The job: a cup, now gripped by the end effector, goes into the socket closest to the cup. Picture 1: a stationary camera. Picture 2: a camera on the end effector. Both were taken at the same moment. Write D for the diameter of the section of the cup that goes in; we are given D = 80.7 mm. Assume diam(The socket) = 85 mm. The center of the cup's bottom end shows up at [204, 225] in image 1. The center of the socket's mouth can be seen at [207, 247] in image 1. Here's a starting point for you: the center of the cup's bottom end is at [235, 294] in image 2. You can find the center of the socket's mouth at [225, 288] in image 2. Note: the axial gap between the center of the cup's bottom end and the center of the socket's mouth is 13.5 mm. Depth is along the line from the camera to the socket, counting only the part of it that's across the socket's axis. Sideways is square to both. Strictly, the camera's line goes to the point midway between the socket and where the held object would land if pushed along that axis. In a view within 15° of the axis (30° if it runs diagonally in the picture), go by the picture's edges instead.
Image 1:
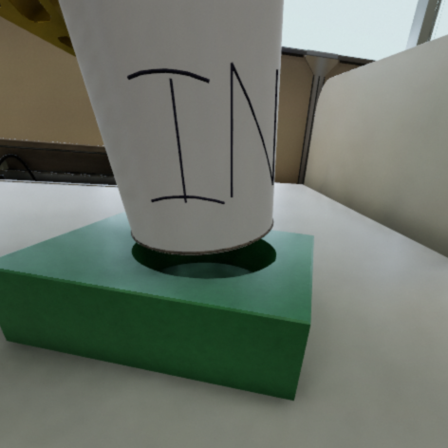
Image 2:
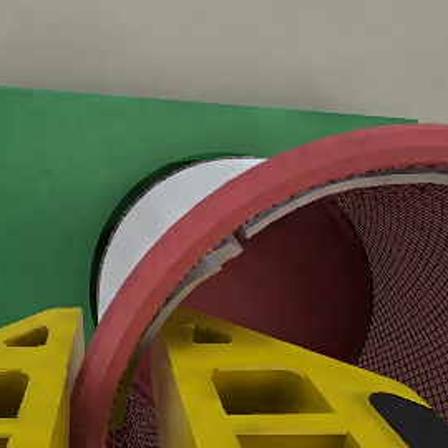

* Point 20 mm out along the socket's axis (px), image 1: [206, 214]
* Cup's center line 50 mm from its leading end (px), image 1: [191, 123]
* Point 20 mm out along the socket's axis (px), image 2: [247, 297]
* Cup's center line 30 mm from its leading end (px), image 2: [266, 327]
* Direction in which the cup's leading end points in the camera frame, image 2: [-0.02, -0.01, 1.00]
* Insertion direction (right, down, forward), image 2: [-0.10, 0.11, 0.99]
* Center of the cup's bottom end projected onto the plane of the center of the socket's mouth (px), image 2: [221, 289]
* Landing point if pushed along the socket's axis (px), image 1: [204, 247]

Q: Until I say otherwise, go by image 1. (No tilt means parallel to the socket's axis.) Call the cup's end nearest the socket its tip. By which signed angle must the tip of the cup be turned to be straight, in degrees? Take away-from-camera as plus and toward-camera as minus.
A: -5°

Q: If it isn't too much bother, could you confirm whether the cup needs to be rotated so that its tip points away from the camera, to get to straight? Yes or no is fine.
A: No

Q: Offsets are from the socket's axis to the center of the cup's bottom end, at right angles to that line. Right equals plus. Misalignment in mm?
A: -1.4 mm

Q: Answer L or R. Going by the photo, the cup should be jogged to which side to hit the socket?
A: R

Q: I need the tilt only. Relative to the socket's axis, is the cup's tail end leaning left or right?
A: Left

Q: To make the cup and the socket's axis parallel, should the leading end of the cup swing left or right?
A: Left

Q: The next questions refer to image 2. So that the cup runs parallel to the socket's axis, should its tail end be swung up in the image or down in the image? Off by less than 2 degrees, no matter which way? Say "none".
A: Up

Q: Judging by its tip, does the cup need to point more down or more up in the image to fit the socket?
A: down
